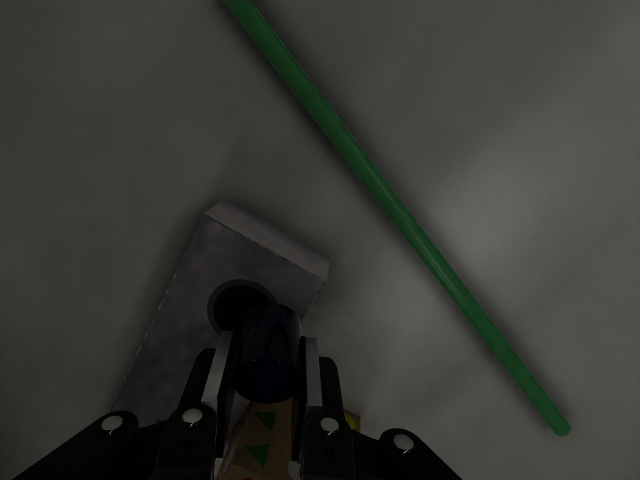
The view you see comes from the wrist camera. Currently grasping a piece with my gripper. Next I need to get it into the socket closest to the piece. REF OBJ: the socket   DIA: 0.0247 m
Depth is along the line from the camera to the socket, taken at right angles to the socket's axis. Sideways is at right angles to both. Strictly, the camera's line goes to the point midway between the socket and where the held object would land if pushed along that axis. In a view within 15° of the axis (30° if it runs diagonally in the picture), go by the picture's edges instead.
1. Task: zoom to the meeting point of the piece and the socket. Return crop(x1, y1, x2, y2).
crop(160, 250, 380, 470)
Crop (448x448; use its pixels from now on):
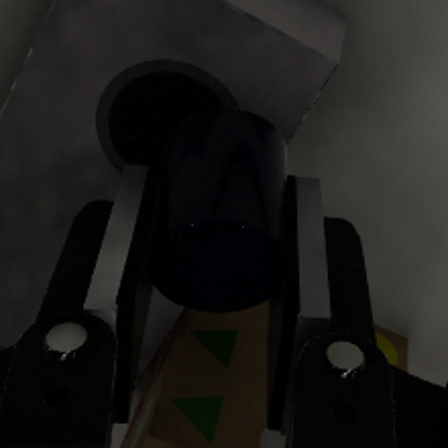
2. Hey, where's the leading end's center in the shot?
[226, 152]
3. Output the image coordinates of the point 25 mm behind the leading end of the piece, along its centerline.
[219, 264]
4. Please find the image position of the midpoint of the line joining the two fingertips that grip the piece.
[224, 214]
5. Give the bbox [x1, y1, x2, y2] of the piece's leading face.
[165, 107, 286, 193]
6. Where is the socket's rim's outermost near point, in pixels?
[193, 78]
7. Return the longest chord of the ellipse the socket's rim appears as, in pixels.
127 px
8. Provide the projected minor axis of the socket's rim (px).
110 px
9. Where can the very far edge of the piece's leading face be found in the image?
[204, 190]
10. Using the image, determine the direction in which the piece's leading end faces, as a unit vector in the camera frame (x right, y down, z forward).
[-0.05, -0.56, 0.83]
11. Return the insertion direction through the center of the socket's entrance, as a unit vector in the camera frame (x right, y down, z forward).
[0.09, -0.31, 0.95]
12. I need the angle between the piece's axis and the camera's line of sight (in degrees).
45°
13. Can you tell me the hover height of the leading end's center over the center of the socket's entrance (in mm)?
6.7 mm
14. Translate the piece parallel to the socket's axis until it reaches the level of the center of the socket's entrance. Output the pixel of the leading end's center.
[233, 134]
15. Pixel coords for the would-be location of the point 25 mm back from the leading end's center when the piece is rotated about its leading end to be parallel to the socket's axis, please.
[195, 232]
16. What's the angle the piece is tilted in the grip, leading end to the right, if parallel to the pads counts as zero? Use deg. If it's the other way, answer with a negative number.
-2
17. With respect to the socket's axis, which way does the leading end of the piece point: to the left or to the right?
Left
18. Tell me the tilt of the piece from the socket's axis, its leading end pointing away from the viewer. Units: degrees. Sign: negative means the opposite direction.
-11
